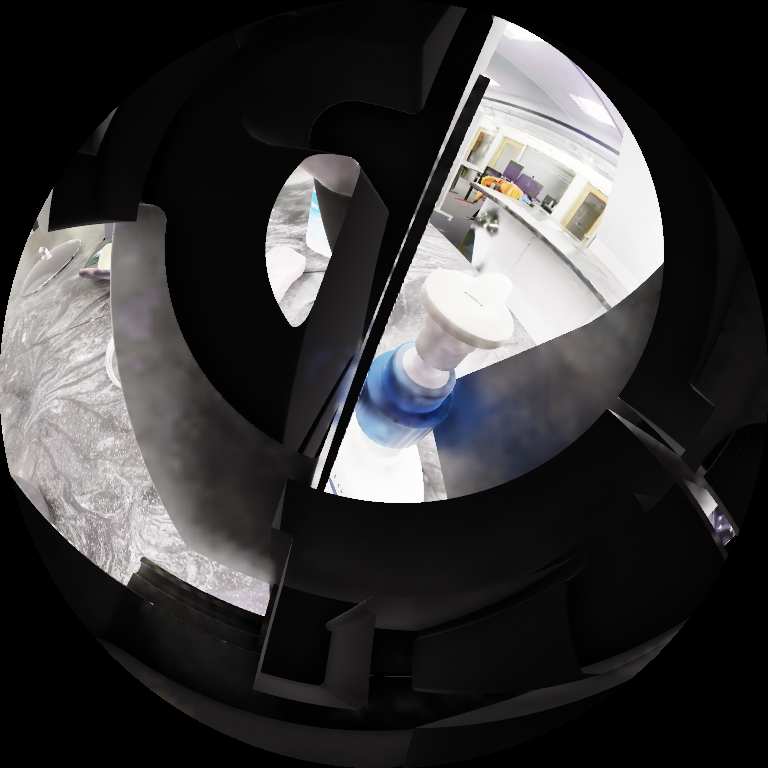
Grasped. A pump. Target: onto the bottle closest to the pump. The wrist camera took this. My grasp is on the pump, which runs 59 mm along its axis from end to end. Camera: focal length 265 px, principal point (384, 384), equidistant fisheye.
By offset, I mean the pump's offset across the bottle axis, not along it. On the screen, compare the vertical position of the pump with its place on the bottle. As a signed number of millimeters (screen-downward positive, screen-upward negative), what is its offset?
+2.7 mm

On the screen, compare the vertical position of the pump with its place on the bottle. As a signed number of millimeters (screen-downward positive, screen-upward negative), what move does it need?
-2.7 mm

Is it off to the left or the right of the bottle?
left
